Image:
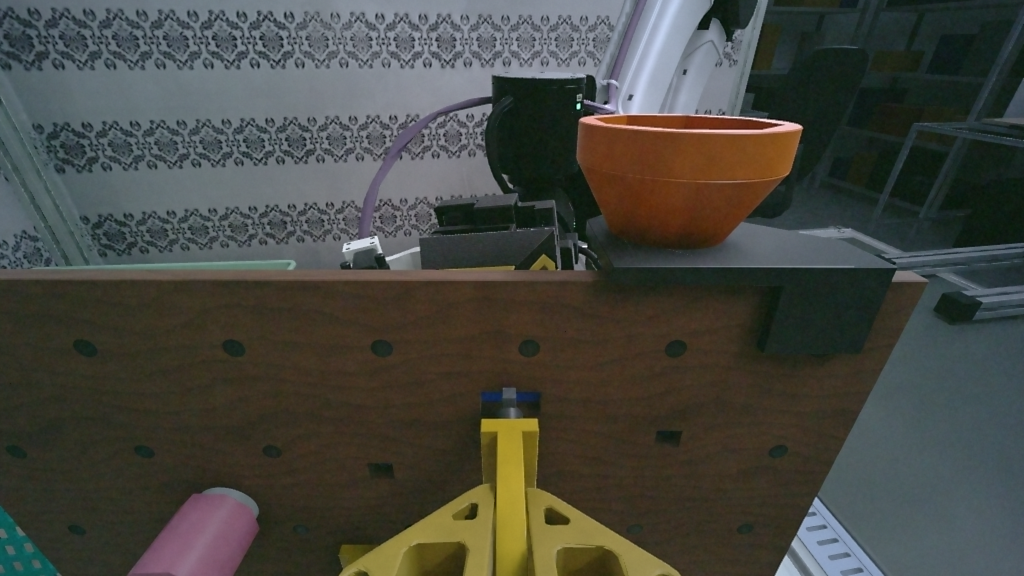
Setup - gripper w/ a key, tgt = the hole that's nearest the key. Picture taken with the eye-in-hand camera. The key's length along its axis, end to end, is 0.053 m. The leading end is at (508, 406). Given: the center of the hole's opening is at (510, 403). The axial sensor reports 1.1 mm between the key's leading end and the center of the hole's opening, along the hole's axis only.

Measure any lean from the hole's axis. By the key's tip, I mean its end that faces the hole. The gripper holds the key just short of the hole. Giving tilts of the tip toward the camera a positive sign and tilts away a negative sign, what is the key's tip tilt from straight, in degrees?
+3°
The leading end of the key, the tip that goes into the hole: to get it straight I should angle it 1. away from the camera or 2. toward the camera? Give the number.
1
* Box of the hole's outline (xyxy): [479, 392, 541, 415]
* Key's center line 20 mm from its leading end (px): (509, 467)
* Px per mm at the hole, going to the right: 3.4
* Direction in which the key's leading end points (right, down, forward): [-0.02, -0.52, 0.85]
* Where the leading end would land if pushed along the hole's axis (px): (508, 404)
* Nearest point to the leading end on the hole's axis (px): (510, 406)
